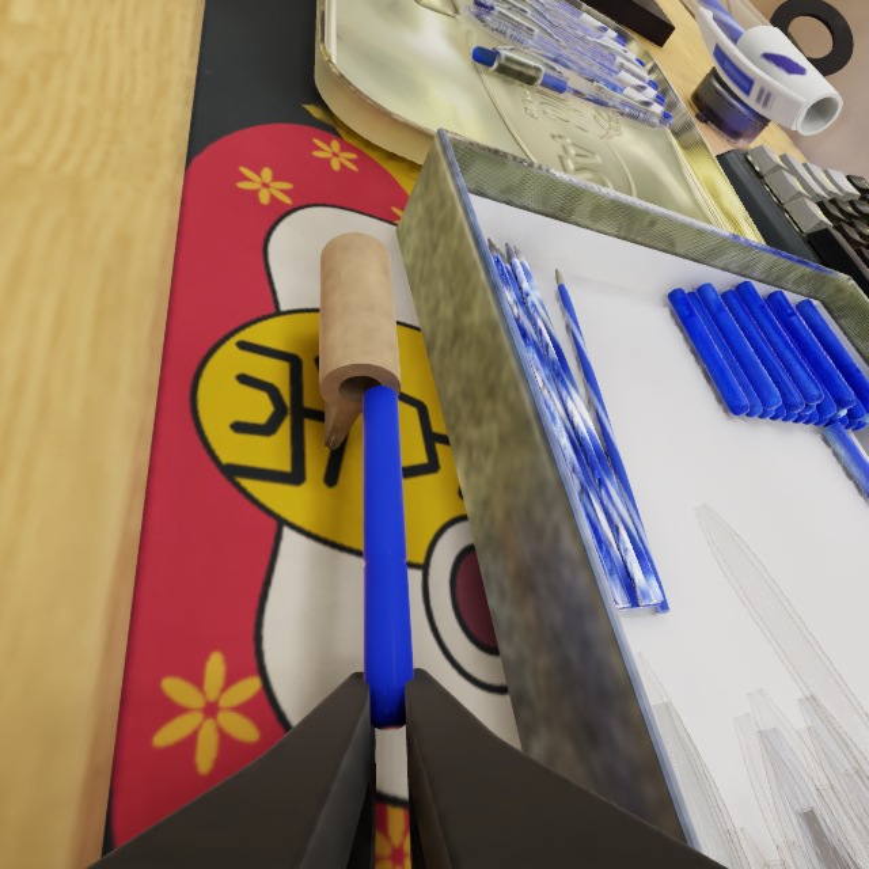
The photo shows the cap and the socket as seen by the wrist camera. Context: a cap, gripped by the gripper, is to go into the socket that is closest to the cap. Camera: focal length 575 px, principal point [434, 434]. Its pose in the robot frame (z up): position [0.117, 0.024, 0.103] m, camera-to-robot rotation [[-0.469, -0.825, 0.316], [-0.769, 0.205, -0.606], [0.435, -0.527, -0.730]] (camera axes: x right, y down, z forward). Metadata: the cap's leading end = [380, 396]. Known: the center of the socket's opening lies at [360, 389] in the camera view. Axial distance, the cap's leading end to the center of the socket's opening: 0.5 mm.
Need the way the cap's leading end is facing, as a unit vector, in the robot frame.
[0.88, -0.47, -0.07]

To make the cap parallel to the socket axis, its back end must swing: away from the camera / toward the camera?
away

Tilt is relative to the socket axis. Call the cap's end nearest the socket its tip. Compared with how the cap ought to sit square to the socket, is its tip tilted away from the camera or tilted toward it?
Away from the camera

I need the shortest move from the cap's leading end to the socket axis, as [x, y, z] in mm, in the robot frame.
[1.7, 3.6, 0.3]

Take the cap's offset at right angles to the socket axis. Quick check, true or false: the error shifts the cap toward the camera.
False

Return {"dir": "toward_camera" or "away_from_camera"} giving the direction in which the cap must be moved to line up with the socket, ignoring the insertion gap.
{"dir": "toward_camera"}

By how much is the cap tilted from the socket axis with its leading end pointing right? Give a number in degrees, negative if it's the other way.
+1

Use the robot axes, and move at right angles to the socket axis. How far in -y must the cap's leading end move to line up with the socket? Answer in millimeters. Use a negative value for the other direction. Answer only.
-3.6

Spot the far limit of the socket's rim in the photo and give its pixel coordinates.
[361, 402]

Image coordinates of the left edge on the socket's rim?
[338, 390]

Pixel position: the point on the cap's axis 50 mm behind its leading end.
[388, 676]

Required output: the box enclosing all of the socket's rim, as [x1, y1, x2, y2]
[338, 375, 382, 402]

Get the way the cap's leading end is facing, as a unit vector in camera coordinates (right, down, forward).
[-0.08, -0.78, 0.62]

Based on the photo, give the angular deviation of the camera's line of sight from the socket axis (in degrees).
52°

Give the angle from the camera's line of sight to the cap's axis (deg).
48°

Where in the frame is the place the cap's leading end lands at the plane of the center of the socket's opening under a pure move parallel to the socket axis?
[380, 394]

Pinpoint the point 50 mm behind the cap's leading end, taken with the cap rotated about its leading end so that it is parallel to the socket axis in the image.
[397, 684]
